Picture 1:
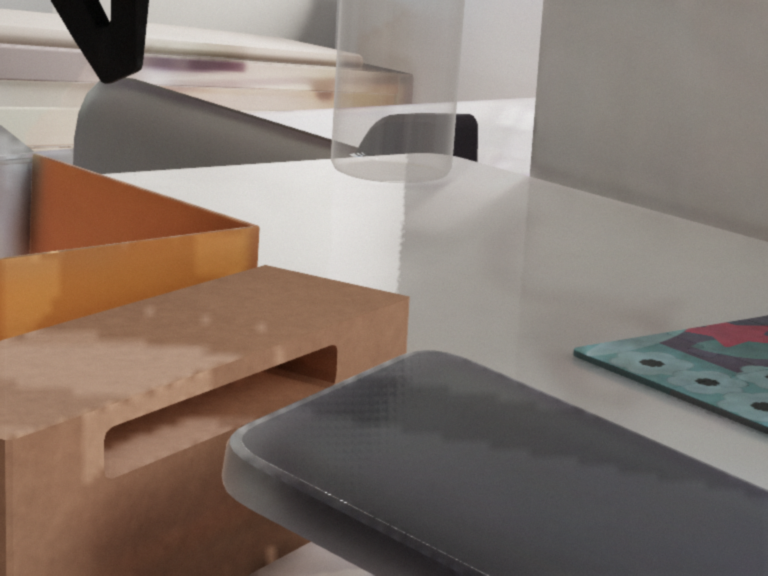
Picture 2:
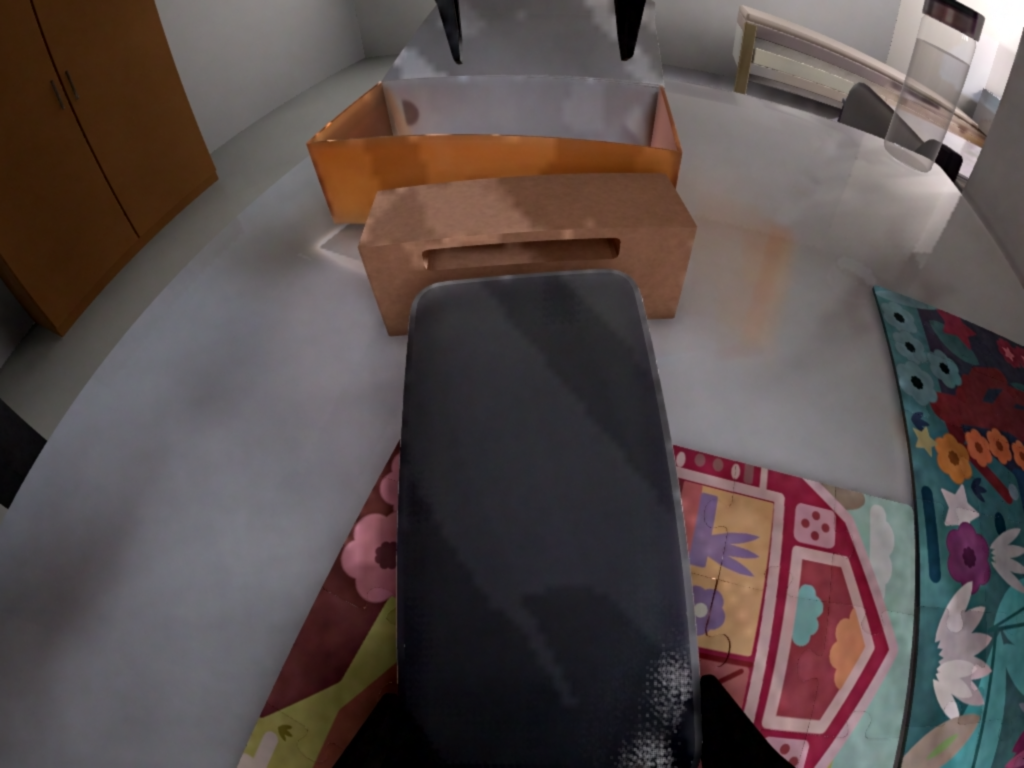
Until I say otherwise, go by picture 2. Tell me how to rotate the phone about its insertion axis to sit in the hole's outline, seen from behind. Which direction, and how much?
Clockwise, 2 degrees
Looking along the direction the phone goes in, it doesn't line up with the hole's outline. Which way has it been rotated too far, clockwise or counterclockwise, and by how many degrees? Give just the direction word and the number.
counterclockwise 2
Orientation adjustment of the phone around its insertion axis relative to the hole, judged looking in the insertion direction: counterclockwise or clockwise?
clockwise
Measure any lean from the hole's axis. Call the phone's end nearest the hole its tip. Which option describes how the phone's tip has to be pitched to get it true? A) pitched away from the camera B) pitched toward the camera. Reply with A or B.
A
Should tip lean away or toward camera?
away
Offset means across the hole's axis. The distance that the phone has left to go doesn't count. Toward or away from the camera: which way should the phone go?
Away from the camera
